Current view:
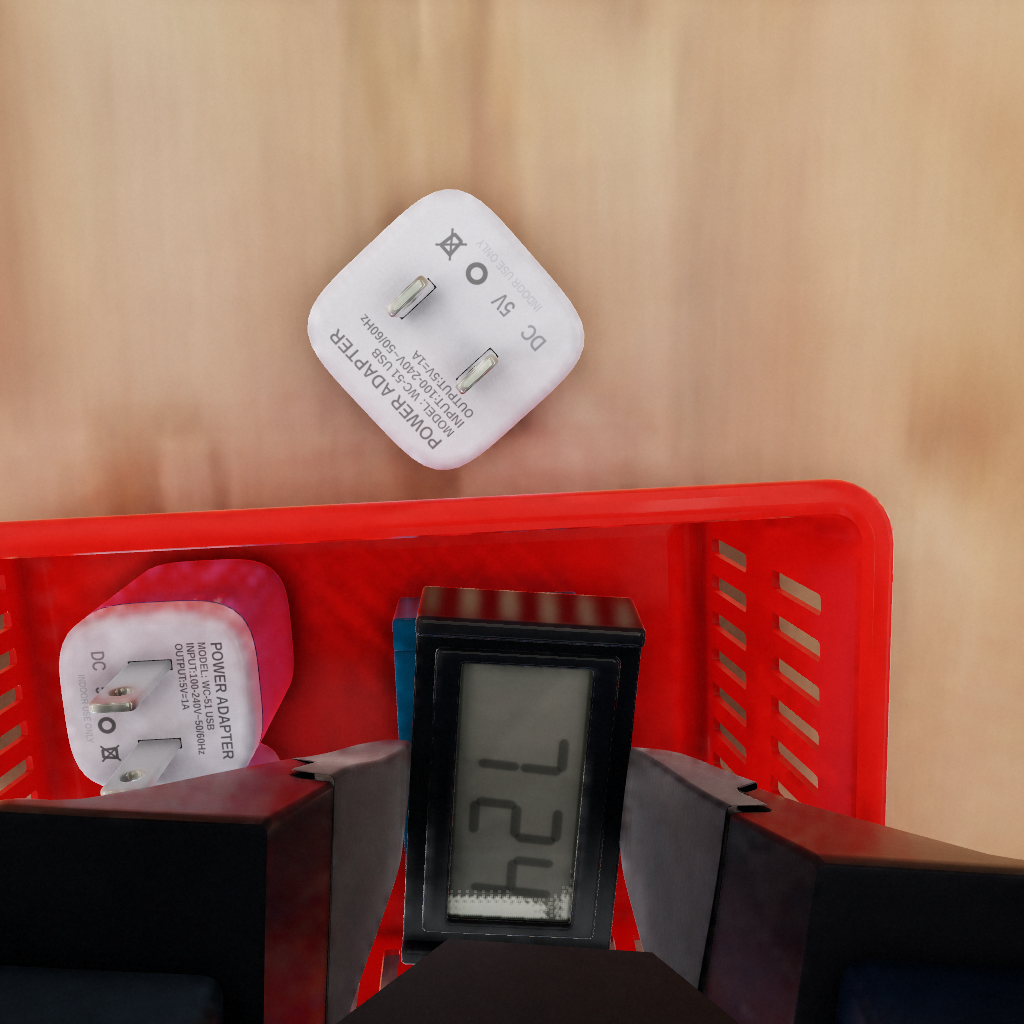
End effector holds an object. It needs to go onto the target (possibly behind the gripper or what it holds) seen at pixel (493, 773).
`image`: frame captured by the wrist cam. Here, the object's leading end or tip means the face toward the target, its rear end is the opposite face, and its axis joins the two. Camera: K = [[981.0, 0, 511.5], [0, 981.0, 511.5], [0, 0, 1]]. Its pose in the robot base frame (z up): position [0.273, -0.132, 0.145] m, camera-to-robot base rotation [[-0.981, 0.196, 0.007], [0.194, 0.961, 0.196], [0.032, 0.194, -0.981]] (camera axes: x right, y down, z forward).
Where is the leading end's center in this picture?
(516, 757)
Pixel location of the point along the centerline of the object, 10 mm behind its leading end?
(517, 789)
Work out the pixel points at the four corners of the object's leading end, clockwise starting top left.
(423, 584), (633, 596), (600, 914), (408, 905)
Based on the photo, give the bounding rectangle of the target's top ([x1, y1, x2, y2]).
[390, 611, 589, 926]
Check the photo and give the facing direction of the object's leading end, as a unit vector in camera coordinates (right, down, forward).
[-0.02, -0.25, 0.97]
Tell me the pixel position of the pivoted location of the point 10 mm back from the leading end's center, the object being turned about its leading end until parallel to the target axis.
(518, 785)
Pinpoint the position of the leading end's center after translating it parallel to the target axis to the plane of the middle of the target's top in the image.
(513, 728)
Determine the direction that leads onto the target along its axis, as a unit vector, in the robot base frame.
[0.00, 0.00, -1.00]
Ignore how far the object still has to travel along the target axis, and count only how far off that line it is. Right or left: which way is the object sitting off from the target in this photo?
right
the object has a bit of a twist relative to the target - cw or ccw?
cw
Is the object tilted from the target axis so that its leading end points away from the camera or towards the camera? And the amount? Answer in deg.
3.3 degrees towards
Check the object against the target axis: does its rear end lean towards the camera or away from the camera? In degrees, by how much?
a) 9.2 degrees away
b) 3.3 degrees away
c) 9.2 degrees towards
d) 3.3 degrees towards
b
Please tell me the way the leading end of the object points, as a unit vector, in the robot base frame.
[-0.03, -0.05, -1.00]
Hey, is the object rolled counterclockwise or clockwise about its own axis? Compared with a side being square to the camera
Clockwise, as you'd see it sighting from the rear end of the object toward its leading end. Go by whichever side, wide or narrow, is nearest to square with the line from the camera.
Clockwise
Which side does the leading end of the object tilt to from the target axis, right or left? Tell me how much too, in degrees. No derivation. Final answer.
1.0 degrees right
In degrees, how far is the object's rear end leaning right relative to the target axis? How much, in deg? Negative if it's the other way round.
-1.0
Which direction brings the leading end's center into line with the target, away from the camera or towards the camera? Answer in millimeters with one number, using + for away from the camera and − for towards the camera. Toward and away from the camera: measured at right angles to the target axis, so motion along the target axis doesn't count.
8.4
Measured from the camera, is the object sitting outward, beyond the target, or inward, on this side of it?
Inward
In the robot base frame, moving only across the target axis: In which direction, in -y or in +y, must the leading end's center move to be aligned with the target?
+y
